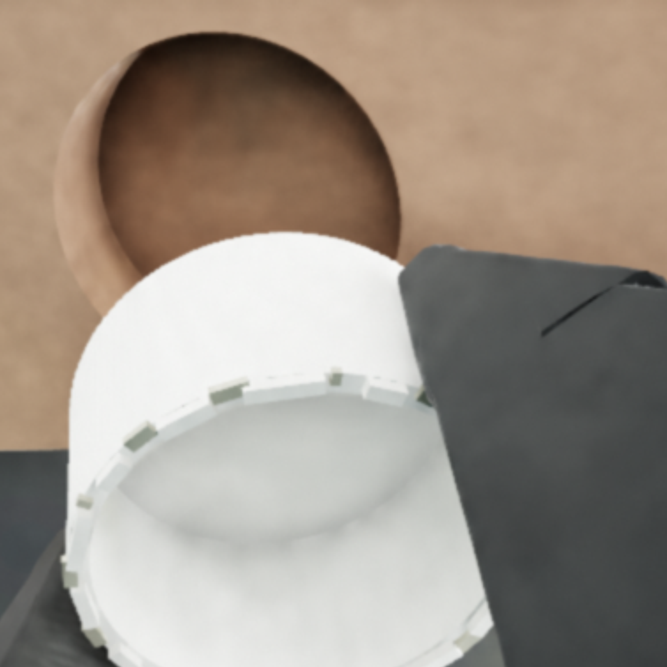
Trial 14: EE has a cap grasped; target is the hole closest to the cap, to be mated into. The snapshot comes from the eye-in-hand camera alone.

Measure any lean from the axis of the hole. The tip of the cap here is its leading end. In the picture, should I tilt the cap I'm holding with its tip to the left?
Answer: No
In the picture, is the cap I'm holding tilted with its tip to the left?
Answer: Yes
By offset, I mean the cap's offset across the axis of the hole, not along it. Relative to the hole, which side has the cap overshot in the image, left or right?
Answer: Right
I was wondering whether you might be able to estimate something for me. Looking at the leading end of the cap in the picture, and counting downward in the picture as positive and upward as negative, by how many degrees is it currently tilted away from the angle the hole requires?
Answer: -11°
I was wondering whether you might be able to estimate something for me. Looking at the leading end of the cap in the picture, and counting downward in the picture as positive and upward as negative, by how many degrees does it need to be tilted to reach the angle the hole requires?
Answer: +11°
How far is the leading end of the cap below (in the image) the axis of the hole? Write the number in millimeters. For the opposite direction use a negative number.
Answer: 7.2
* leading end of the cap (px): [267, 394]
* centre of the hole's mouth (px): [220, 216]
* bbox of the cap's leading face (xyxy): [72, 224, 462, 536]
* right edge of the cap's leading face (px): [462, 379]
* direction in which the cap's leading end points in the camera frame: [-0.04, -0.63, 0.78]
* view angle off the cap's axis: 38°
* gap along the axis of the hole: 18.0 mm
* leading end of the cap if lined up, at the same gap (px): [151, 290]
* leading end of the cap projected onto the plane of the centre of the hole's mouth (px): [320, 307]
